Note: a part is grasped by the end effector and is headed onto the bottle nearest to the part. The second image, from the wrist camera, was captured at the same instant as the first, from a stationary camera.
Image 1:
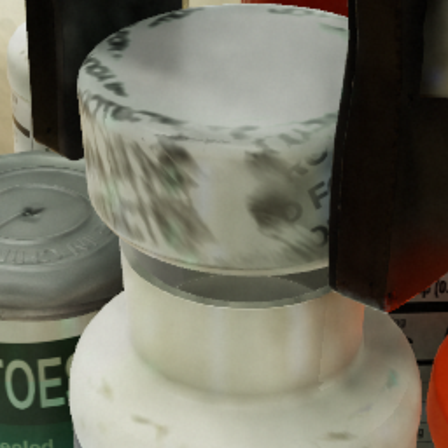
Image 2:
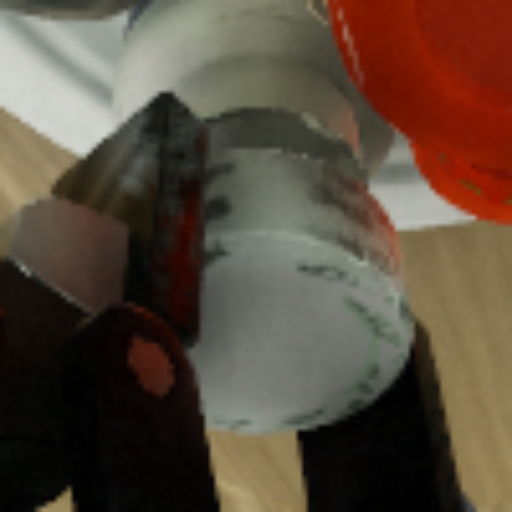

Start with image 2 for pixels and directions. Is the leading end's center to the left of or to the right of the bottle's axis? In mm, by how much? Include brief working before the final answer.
Leading end at [259, 252], bottle at [258, 199]
Gap along the axis ≈ 7.9 mm
Pushed straight on, it lands at [259, 214]
Its miss has a component of 0.2 px to the right
Scale that way ≈ 6.97 px/mm
Offset = 0.2 / 6.97 = 0.0 mm
Answer: 0.0 mm
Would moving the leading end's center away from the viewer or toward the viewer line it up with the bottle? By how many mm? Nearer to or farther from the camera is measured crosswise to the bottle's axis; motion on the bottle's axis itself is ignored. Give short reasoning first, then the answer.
Image 2: leading end at [259, 252], bottle at [258, 199]
Image 1: leading end at [248, 191], bottle at [244, 234]
Let g be the gap along the axis, d the offset away from image 2's camera, and s the offset to the right in image 2
s ≈ 0.0 mm
In image 2 it looks 7.2 mm out along the axis: 0.65 g + 0.76 d = 7.2
In image 1 it looks 5.2 mm out along the axis: 0.85 g - 0.53 d + 0.07 s = 5.2
Solving: g = 7.8 mm, d = 2.8 mm
Answer: toward, 2.8 mm
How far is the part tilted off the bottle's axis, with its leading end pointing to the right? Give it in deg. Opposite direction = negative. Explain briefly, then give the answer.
Leading end at [259, 252]
10 mm back along its center line: [258, 306]
If it were straight, that would be at [259, 305]
The difference has a component of 1.0 px to the left
At about 7.67 px/mm, that's 1.0 / 7.67 = 0.1 mm
Its rear end leans asin(0.1 / 10) = 1° that way, so its leading end points to the right
Answer: +1
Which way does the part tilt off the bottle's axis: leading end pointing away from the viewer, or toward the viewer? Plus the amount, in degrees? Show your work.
If it were straight, the part would be seen about 44° from end-on
It's seen about 45° from end-on
Its rear end leans 45 - 44 = 1° away from the viewer, so its leading end points toward the viewer
Answer: toward, 1°
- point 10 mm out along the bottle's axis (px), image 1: [244, 164]
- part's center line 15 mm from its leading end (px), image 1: [247, 79]
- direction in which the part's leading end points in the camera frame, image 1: [0.04, 0.90, 0.43]
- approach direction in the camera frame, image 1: [0.03, 0.91, 0.41]
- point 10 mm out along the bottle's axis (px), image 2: [258, 248]
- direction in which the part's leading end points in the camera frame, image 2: [-0.01, -0.74, 0.68]
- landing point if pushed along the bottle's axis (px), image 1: [247, 246]
